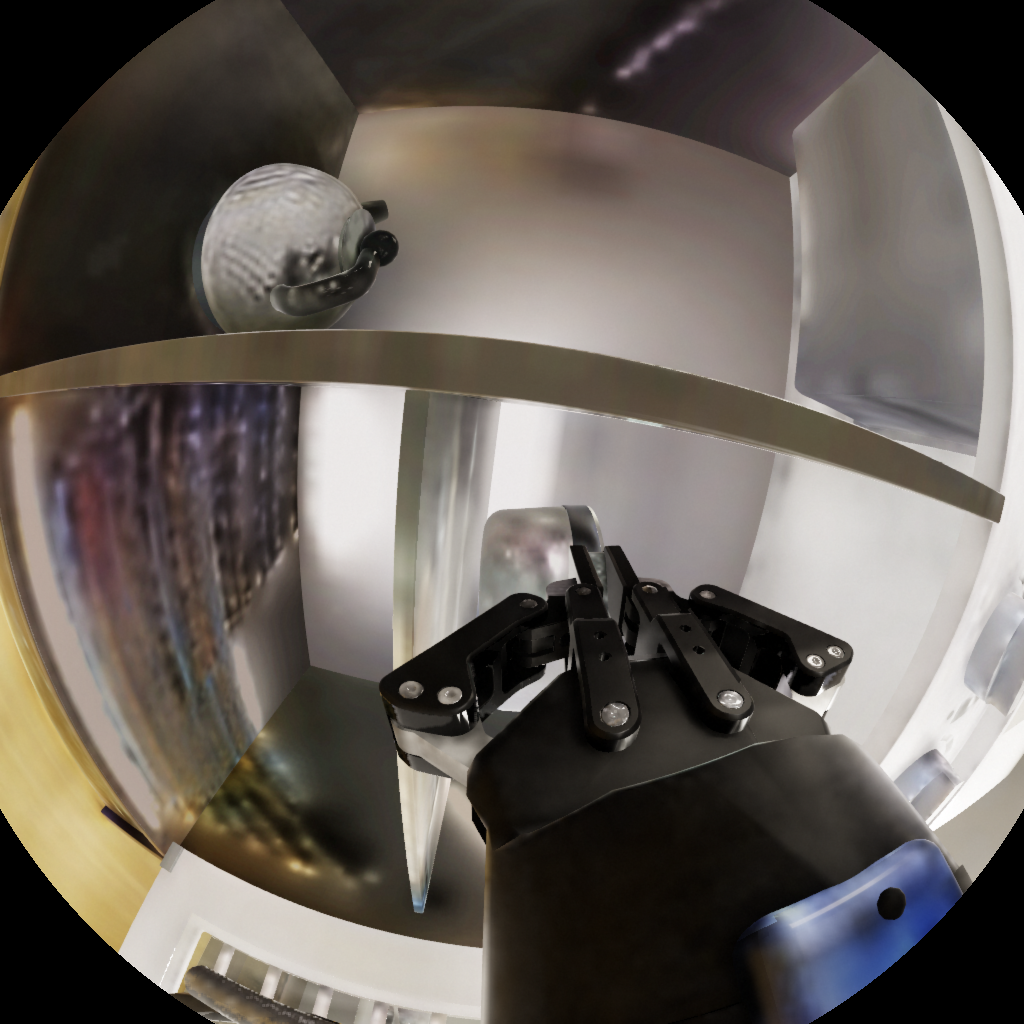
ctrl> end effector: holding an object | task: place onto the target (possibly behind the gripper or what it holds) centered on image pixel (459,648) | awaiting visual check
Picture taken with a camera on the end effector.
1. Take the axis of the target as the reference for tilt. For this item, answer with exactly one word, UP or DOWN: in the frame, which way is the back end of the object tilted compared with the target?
UP

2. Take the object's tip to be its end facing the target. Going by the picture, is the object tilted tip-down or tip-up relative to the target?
tip-down

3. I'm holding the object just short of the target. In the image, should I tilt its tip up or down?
Up

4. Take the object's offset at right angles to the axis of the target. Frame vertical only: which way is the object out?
Toward the top

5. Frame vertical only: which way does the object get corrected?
Toward the bottom

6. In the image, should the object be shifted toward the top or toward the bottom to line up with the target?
Toward the bottom
